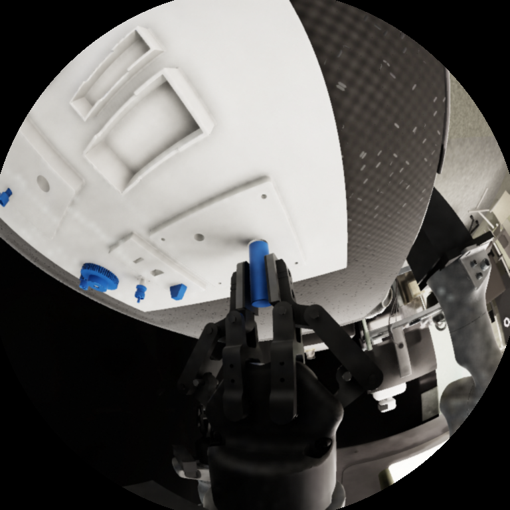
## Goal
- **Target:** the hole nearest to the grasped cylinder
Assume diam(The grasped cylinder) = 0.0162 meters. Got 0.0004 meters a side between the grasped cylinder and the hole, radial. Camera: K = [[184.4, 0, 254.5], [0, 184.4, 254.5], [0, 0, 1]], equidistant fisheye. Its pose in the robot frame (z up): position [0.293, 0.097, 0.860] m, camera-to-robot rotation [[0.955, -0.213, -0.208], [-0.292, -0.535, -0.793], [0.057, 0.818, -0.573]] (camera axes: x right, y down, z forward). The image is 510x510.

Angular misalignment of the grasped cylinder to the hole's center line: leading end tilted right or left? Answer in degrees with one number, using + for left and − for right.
0
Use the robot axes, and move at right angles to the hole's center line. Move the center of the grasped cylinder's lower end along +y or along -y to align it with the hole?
-y
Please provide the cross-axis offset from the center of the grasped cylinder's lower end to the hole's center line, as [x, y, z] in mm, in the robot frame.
[-1.4, -3.7, 0.0]
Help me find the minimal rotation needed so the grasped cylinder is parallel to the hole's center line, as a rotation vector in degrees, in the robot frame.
[0, 0, 0]
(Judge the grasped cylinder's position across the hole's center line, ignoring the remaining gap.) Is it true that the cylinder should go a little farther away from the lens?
Yes
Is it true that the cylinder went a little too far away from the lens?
No
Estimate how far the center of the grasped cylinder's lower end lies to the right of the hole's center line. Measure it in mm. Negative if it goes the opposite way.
0.5
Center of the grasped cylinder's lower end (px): (258, 246)
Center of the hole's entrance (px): (257, 245)
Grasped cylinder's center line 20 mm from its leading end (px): (260, 267)
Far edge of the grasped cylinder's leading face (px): (259, 252)
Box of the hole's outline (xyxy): [247, 239, 267, 251]
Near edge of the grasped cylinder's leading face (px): (258, 240)
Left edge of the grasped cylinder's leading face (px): (248, 247)
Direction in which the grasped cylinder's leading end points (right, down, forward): [-0.05, -0.82, 0.57]
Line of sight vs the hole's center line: 52°
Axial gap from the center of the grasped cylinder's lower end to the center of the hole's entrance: 4.0 mm
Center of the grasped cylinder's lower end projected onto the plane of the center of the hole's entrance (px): (258, 242)
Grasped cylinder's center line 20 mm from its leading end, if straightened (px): (260, 267)
